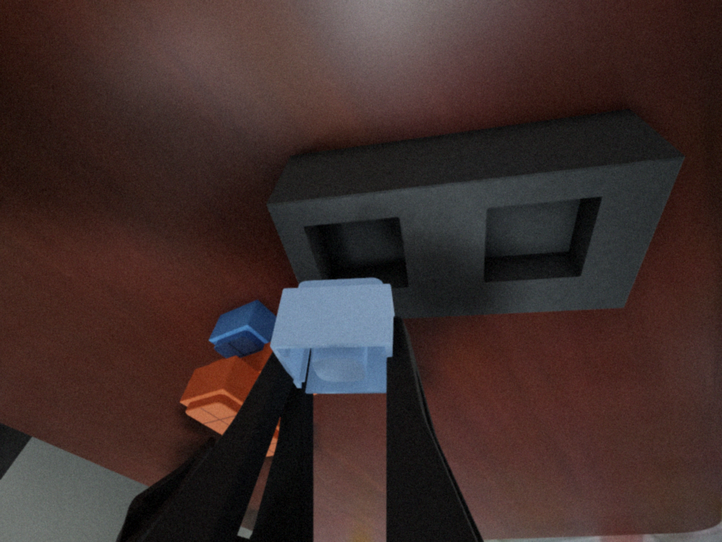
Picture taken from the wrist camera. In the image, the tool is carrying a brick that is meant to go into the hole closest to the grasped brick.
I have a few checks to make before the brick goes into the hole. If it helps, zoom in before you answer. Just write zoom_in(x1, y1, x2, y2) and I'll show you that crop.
zoom_in(210, 140, 480, 410)
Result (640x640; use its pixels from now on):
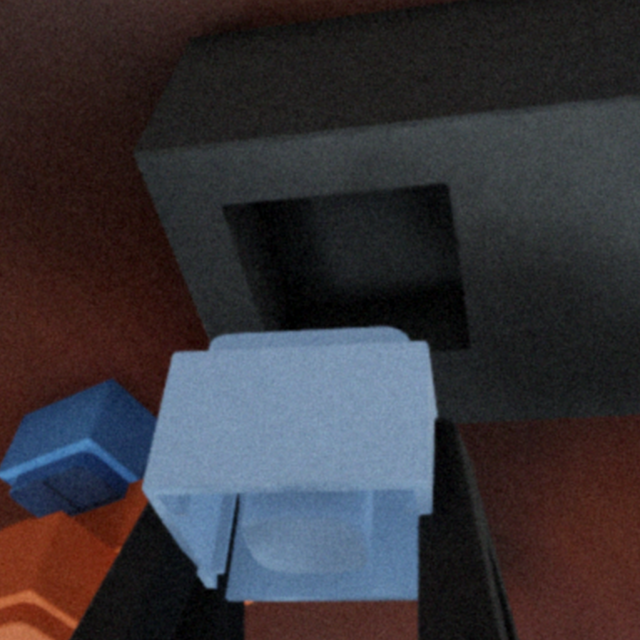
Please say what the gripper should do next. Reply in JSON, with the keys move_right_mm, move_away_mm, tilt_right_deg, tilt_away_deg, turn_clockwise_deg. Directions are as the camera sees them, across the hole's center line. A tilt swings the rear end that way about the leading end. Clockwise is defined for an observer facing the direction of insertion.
{"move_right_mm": 2.1, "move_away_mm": 0.8, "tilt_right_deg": -3, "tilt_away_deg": -7, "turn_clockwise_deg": -3}
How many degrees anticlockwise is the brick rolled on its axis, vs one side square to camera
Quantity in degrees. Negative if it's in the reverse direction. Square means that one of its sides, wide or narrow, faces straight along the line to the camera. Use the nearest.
13.0
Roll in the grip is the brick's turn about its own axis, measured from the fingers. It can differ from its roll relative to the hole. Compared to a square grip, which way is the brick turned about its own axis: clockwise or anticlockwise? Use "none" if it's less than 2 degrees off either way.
clockwise
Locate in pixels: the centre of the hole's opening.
(353, 281)
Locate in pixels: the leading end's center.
(322, 387)
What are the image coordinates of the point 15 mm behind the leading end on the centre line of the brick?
(312, 483)
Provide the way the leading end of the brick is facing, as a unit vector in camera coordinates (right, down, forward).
[0.05, -0.77, 0.64]
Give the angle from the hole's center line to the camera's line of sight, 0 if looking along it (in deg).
41.3 degrees
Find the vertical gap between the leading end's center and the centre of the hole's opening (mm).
24 mm
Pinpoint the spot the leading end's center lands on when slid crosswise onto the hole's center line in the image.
(336, 393)
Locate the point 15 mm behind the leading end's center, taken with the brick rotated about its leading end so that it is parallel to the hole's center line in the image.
(307, 475)
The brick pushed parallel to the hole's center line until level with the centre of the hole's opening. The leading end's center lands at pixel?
(340, 275)
